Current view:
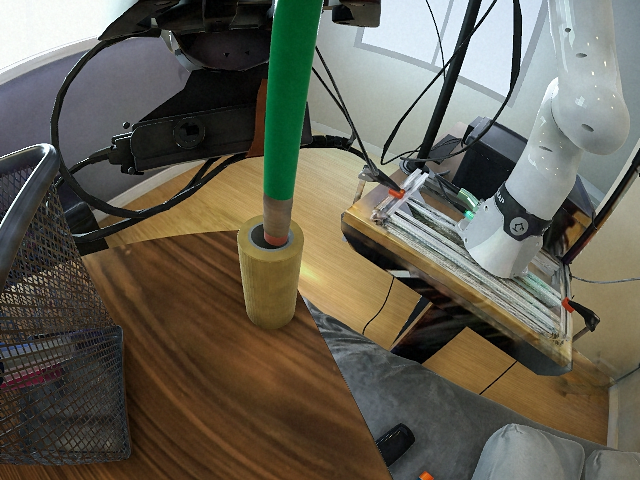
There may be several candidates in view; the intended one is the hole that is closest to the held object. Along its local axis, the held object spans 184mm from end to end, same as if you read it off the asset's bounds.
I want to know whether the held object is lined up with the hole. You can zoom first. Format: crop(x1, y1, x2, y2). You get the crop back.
crop(200, 160, 330, 290)
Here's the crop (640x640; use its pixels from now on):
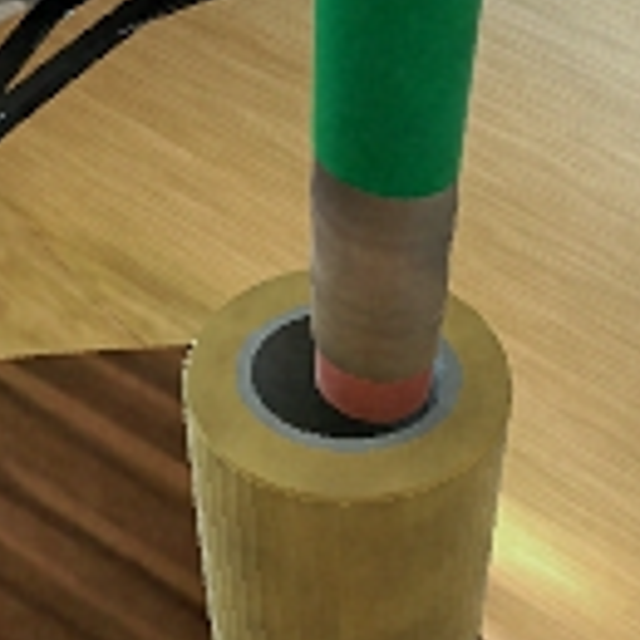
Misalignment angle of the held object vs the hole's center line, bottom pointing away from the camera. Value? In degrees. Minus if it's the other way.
8
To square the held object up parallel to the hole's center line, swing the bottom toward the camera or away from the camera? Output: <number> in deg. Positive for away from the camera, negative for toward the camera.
-8
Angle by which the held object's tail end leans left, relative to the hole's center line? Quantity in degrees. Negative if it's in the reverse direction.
-1
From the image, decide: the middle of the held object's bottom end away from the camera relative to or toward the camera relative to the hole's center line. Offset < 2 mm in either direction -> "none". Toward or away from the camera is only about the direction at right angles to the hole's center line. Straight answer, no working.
Toward
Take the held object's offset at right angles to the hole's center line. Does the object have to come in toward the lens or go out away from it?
out
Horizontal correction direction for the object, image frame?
left
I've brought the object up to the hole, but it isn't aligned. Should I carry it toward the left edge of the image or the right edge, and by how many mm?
The left edge, 2 mm
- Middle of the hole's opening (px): (348, 371)
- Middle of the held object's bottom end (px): (372, 386)
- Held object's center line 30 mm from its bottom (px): (396, 95)
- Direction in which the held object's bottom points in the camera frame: [-0.17, 0.58, 0.79]
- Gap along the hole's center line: 1 mm
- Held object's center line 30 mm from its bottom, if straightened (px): (388, 52)
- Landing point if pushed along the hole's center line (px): (372, 396)
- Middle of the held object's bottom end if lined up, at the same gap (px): (348, 360)
